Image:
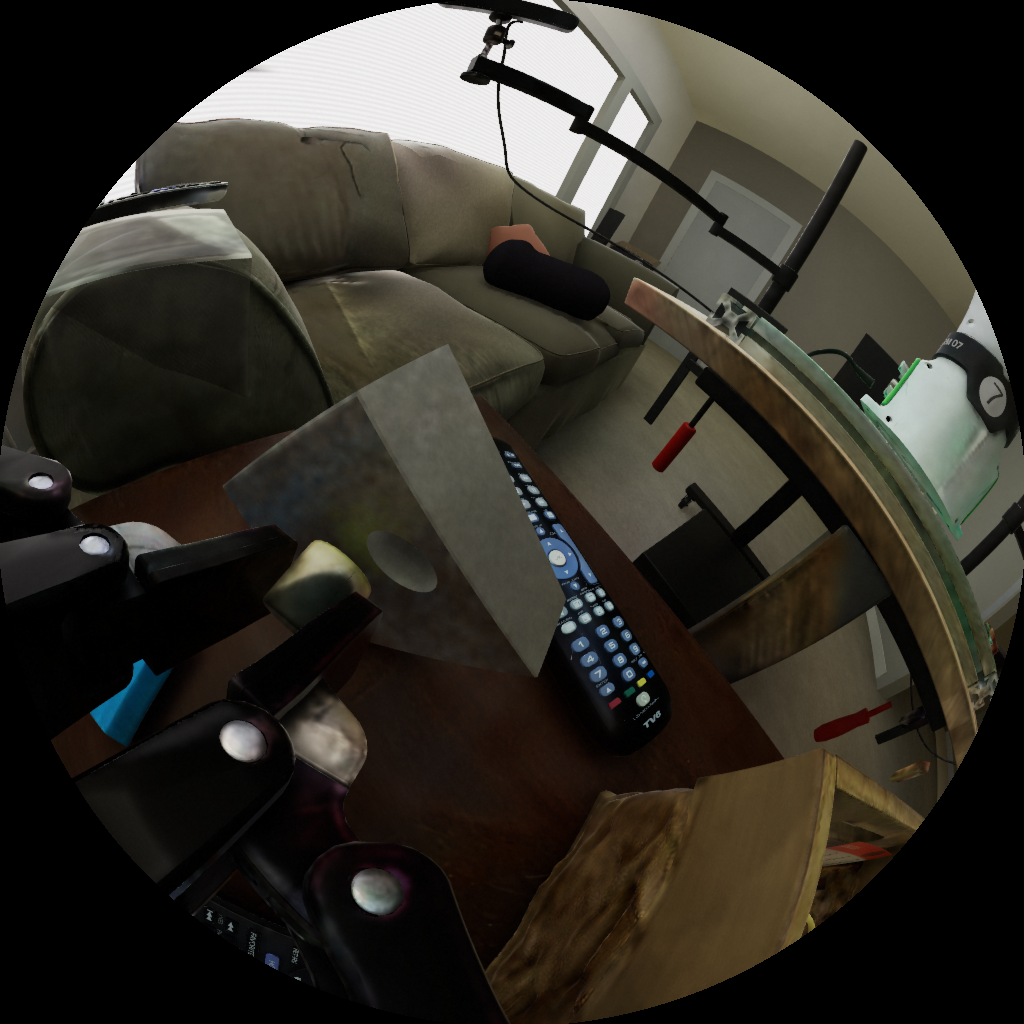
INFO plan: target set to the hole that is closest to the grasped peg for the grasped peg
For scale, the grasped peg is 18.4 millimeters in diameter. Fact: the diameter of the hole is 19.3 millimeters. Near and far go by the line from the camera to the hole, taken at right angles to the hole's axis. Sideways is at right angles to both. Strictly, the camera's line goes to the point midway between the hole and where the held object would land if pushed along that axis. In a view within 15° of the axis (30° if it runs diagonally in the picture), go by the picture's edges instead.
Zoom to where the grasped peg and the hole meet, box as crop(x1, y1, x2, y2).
crop(260, 470, 490, 700)
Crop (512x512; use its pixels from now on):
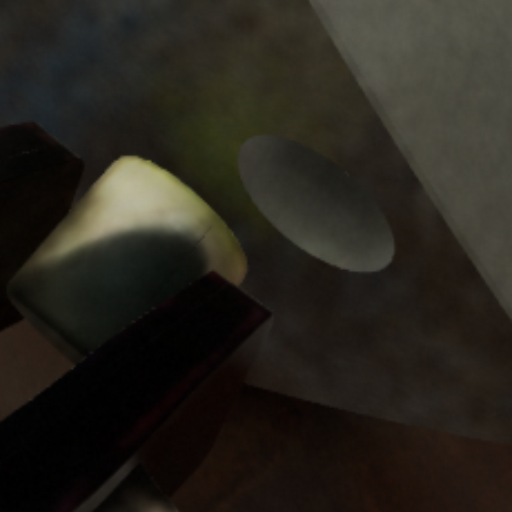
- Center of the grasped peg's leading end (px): (184, 214)
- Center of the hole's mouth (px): (312, 207)
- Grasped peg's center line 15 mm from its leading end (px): (98, 320)
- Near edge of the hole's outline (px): (348, 174)
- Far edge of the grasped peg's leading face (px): (172, 234)
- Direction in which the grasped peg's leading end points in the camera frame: [0.39, -0.64, 0.66]
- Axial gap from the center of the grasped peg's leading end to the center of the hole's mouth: 6.6 mm
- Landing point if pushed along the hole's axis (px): (220, 172)
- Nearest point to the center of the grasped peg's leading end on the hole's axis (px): (277, 254)
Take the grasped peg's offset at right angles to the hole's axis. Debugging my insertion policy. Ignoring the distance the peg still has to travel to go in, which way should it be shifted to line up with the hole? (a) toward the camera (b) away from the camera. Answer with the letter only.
a
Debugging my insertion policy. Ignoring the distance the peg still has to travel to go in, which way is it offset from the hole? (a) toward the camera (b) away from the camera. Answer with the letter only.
b
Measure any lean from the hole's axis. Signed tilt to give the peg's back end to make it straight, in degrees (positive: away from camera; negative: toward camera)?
-4°
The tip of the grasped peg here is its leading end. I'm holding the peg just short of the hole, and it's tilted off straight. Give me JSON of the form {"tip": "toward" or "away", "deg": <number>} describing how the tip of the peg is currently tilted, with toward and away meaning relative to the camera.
{"tip": "toward", "deg": 4}
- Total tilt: 4°
